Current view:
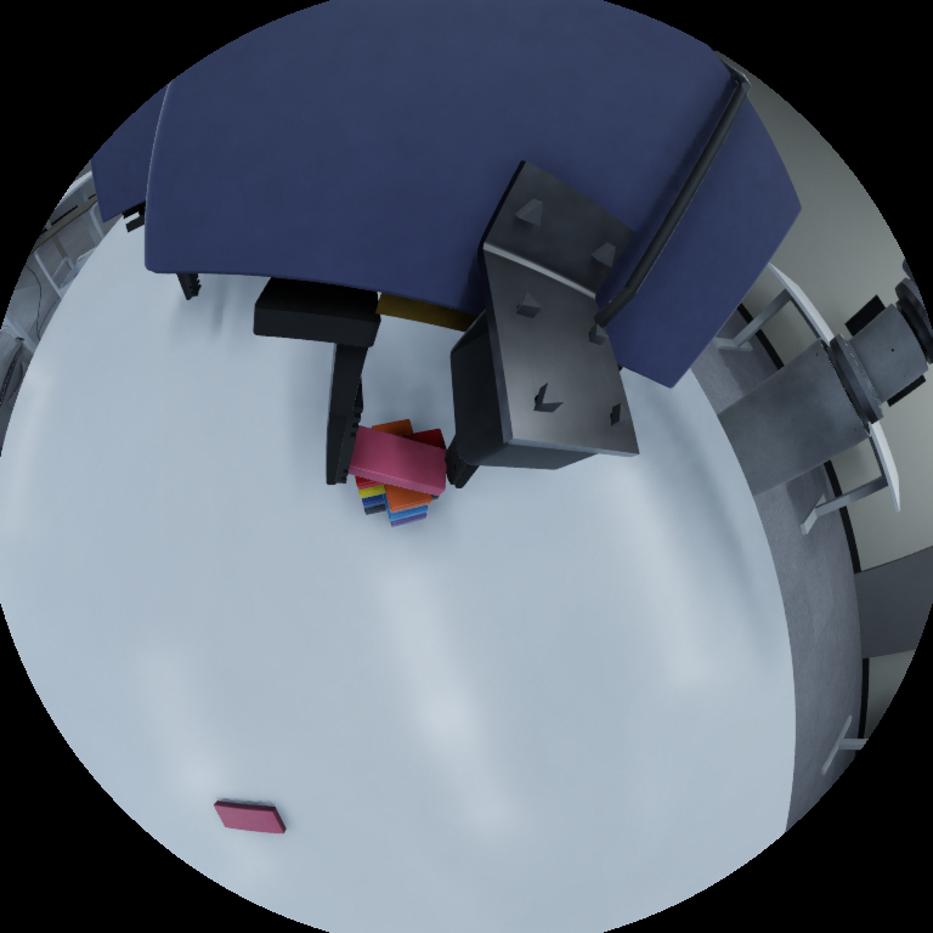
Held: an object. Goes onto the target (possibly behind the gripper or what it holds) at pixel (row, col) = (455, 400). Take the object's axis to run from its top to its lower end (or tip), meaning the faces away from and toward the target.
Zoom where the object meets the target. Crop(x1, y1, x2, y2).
crop(330, 360, 530, 560)
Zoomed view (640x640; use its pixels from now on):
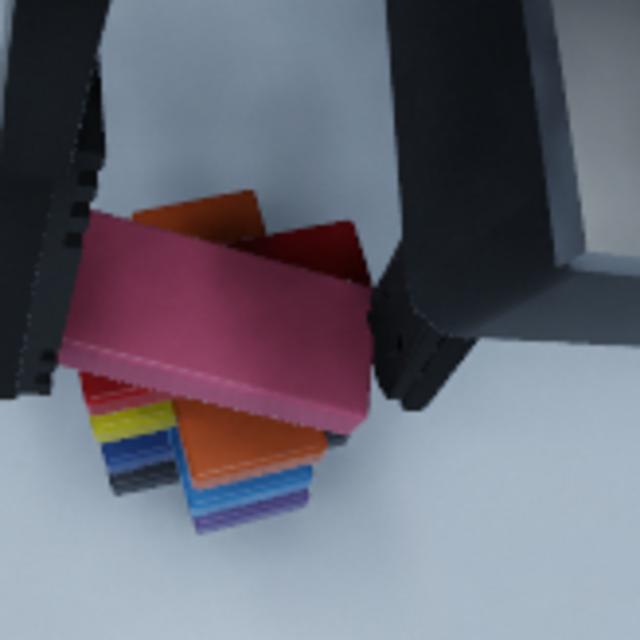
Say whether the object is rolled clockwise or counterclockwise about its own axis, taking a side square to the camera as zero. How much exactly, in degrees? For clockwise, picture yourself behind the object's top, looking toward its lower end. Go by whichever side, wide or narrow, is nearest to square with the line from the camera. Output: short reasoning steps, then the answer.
Across its lower end, its midline runs from (39, 290) to (355, 372)
Square to the camera, that would run from (57, 249) to (345, 414)
So it's rolled about 18° counterclockwise
So: counterclockwise, 18°
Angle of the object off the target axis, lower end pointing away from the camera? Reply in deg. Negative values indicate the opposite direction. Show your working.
Lower end at (201, 332)
10 mm back along its center line: (222, 296)
If it were straight, that would be at (201, 300)
The difference has a component of 6.4 px away from the camera
At about 7.56 px/mm, that's 6.4 / 7.56 = 0.8 mm
Its top leans asin(0.8 / 10) = 5° that way, so its lower end points toward the camera
So: -5
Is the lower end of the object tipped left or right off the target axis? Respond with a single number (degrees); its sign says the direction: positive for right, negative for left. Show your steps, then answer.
Lower end at (201, 332)
10 mm back along its center line: (222, 296)
If it were straight, that would be at (201, 300)
The difference has a component of 20.5 px right
At about 8.29 px/mm, that's 20.5 / 8.29 = 2.5 mm
Its top leans asin(2.5 / 10) = 14° that way, so its lower end points left
So: -14
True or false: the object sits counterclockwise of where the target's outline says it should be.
False.
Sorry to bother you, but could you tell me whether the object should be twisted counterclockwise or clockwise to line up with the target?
Counterclockwise
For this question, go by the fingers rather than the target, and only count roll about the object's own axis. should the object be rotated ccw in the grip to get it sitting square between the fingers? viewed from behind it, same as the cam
yes
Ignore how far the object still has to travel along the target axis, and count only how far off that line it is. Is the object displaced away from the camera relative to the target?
No
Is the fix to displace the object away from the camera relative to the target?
Yes
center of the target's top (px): (223, 305)
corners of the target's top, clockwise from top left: (57, 272), (354, 214), (393, 338), (83, 406)
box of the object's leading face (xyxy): [21, 226, 361, 438]
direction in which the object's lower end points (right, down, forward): [-0.43, 0.43, 0.79]
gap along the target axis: 7.6 mm
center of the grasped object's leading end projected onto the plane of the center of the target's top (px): (200, 354)
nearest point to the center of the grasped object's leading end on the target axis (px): (225, 281)
